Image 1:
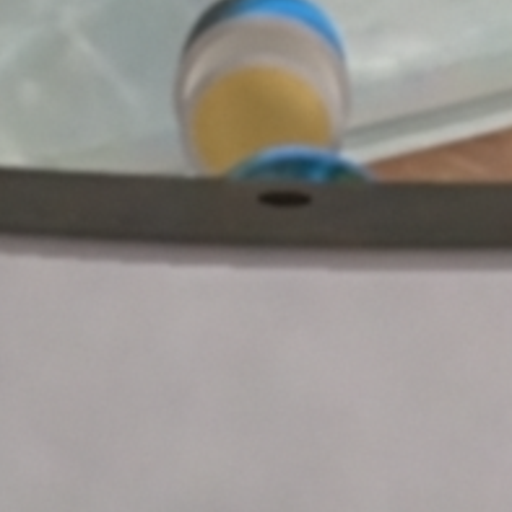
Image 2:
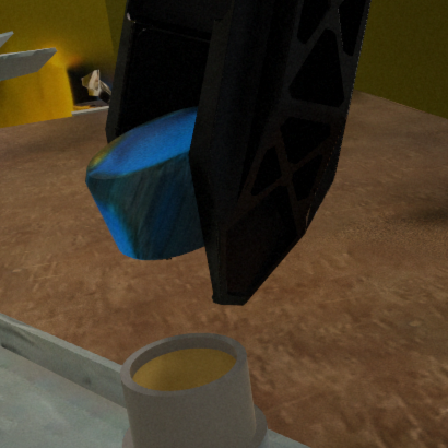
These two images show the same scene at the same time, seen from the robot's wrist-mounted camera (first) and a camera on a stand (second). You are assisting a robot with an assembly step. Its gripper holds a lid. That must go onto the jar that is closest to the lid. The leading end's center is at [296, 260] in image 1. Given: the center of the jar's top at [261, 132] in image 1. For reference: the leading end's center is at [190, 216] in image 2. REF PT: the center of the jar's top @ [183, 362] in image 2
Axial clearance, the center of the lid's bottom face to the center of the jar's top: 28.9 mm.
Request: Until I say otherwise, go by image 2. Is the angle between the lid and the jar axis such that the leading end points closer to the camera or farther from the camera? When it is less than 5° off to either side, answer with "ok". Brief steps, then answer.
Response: If it were straight, the lid would be seen about 73° from end-on
It's seen about 66° from end-on
Its rear end leans 73 - 66 = 7° closer to the camera, so its leading end points farther from the camera
Answer: Farther
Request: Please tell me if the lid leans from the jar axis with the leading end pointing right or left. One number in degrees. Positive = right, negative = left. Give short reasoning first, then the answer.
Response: Leading end at [190, 216]
10 mm back along its center line: [172, 176]
If it were straight, that would be at [183, 171]
The difference has a component of 12.0 px left
At about 4.79 px/mm, that's 12.0 / 4.79 = 2.5 mm
Its rear end leans asin(2.5 / 10) = 14° that way, so its leading end points right
Answer: 14
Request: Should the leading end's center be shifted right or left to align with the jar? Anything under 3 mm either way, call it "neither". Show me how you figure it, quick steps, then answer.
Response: Leading end at [190, 216], jar at [183, 362]
Gap along the axis ≈ 28.9 mm
Pushed straight on, it lands at [208, 339]
Its miss has a component of 28.5 px right
Scale that way ≈ 4.6 px/mm
Offset = 28.5 / 4.6 = 6.2 mm
Answer: Left
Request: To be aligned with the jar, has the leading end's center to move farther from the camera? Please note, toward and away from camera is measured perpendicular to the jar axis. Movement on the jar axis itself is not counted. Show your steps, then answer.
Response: Image 2: leading end at [190, 216], jar at [183, 362]
Image 1: leading end at [296, 260], jar at [261, 132]
Let g be the gap along the axis, d the offset away from image 2's camera, and s the offset to the right in image 2
s ≈ 6.2 mm
In image 2 it looks 29.6 mm out along the axis: 0.89 g + 0.46 d - 0.01 s = 29.6
In image 1 it looks 5.5 mm across the axis (right is positive): 0.92 d - 0.39 s = 5.5
Solving: g = 28.9 mm, d = 8.6 mm
Answer: No
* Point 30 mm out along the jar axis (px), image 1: [259, 205]
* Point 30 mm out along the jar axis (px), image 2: [162, 228]
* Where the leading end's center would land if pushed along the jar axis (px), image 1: [293, 183]
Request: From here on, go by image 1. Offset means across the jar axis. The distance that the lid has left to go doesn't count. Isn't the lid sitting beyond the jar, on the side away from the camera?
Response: Yes
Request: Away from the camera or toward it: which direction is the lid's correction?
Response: Toward the camera.
